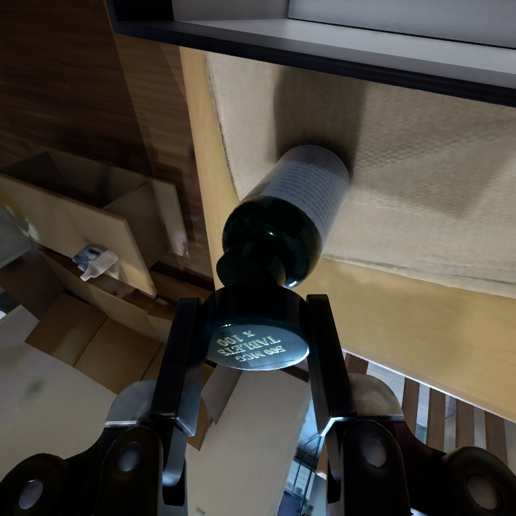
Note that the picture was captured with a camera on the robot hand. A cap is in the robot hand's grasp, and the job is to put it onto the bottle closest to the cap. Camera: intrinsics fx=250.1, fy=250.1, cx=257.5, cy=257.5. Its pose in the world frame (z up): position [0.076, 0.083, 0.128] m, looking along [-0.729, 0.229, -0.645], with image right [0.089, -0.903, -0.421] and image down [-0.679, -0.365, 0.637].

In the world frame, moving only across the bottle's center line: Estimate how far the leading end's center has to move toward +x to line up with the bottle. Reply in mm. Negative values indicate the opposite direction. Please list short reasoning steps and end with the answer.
Move to the right ≈ -9.7 mm, along [-0.23, -0.97, 0.00]
Move away from the viewer ≈ 5.7 mm, along [-0.97, 0.23, 0.00]
x: -9.7 × -0.23 + 5.7 × -0.97 = -3.3 mm
Answer: -3.3

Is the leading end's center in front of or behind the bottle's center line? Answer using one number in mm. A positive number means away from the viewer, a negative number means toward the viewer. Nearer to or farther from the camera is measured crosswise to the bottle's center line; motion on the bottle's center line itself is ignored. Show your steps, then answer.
Leading end at (255, 313), bottle at (246, 281)
Gap along the axis ≈ 14.1 mm
Pushed straight on, it lands at (270, 287)
Its miss has a component of 7.8 px toward the viewer
Scale that way ≈ 1.37 px/mm
Offset = 7.8 / 1.37 = 5.7 mm
Answer: -5.7

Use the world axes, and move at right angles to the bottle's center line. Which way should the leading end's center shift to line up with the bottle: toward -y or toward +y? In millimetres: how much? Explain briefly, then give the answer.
Move to the right ≈ -9.7 mm, along [-0.23, -0.97, 0.00]
Move away from the viewer ≈ 5.7 mm, along [-0.97, 0.23, 0.00]
y: -9.7 × -0.97 + 5.7 × 0.23 = 10.7 mm
Answer: 10.7 mm +y

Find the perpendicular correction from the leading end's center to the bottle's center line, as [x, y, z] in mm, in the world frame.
[-3.3, 10.8, 0.0]

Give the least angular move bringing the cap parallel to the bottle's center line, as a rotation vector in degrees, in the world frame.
[-24, -1, 0]

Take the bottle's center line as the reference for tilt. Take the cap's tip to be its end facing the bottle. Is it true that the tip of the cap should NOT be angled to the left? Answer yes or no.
yes

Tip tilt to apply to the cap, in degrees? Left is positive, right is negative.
-23°
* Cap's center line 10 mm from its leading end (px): (254, 338)
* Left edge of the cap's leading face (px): (203, 302)
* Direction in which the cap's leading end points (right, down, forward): [0.02, -0.72, 0.69]
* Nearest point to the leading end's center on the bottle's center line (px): (230, 306)
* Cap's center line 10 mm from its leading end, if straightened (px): (243, 336)
